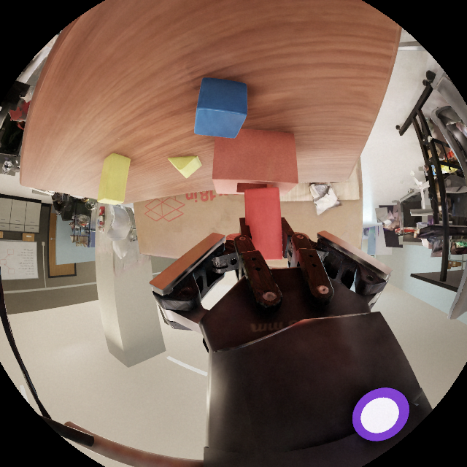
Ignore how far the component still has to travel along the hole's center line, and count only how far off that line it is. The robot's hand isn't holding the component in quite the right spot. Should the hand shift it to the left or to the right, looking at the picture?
It should shift it to the left.
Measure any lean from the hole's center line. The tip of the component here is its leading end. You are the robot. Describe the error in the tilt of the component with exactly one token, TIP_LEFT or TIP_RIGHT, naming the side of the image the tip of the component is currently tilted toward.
TIP_LEFT
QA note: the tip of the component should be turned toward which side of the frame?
Right
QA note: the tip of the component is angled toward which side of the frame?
Left
